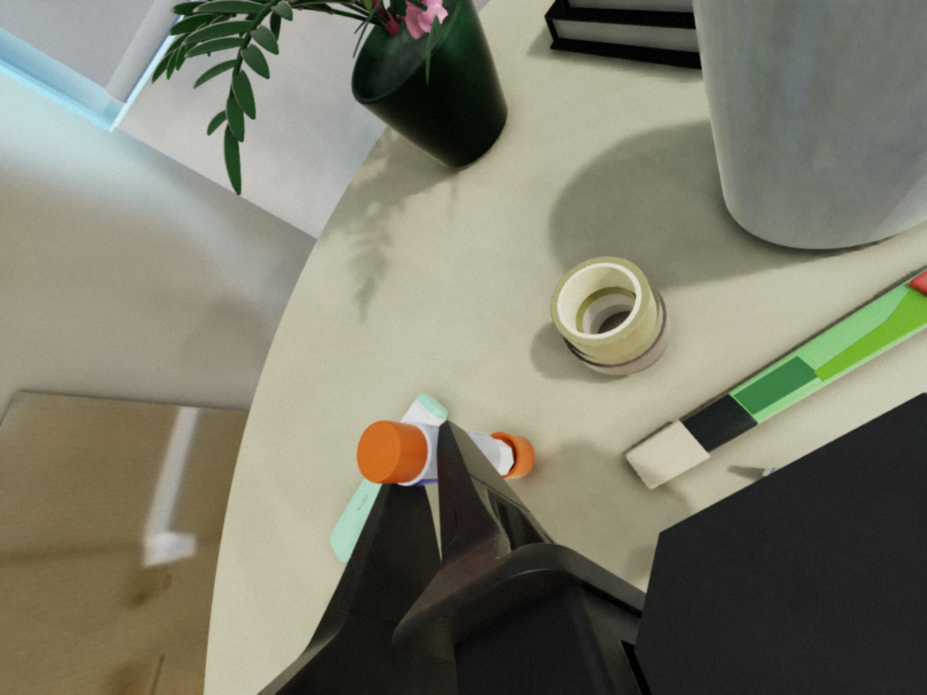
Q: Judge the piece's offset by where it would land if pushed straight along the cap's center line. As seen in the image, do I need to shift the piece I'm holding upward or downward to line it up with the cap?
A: upward

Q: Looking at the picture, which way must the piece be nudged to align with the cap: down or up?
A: Up
